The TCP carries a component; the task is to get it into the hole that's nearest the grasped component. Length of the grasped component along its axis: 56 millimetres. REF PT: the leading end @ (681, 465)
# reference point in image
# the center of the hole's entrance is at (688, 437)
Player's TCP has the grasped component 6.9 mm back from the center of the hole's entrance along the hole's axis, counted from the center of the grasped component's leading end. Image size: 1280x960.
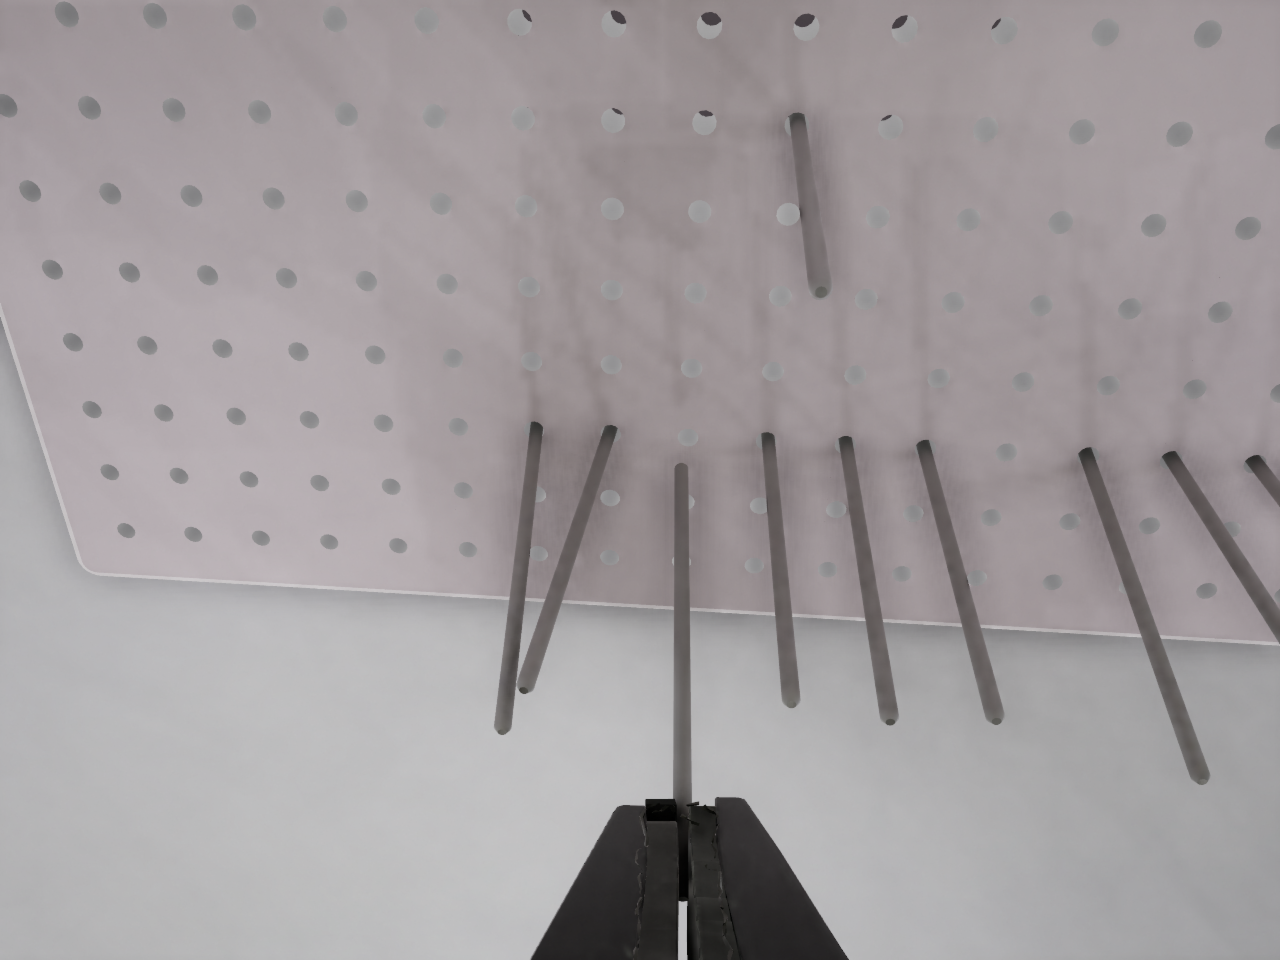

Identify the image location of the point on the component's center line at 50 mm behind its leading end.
(682, 838)

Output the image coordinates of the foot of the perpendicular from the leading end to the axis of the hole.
(684, 465)

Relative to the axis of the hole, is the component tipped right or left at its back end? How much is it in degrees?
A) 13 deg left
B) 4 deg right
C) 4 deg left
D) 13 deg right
B

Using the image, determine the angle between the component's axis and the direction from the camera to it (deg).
40 deg

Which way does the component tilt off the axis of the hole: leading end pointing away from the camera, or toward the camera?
Toward

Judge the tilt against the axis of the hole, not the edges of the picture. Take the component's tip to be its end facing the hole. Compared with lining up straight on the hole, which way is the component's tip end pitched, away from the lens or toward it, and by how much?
Toward the lens, 9°

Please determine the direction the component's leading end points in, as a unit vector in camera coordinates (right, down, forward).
[0.03, -0.66, 0.76]

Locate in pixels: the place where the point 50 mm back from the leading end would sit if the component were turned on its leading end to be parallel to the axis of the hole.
(645, 778)

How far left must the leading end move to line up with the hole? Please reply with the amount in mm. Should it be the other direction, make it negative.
0

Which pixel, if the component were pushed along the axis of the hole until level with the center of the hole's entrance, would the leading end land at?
(684, 437)

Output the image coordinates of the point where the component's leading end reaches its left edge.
(674, 464)
